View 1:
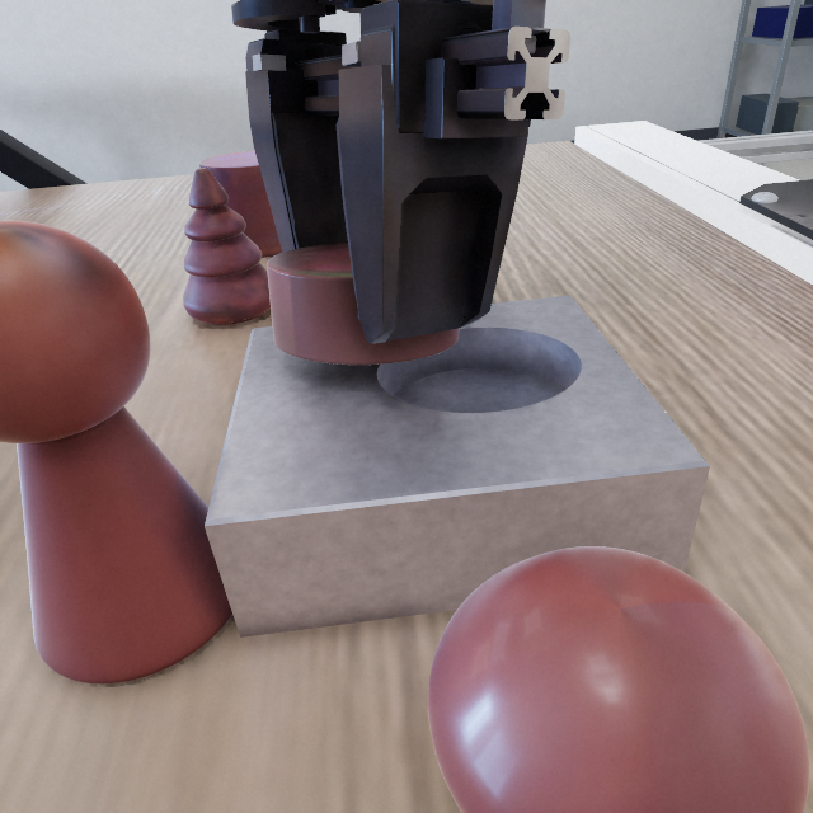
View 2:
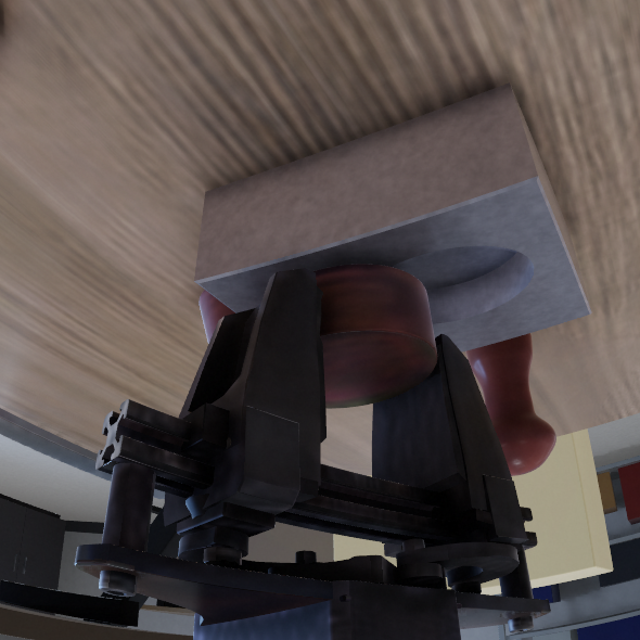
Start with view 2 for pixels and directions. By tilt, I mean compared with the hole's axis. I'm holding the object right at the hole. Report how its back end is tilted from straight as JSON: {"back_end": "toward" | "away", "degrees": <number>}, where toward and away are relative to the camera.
{"back_end": "toward", "degrees": 8}
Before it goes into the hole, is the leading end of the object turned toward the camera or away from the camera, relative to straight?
away
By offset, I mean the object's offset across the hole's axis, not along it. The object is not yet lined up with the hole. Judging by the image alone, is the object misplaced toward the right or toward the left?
Toward the left
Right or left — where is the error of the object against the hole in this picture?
Left
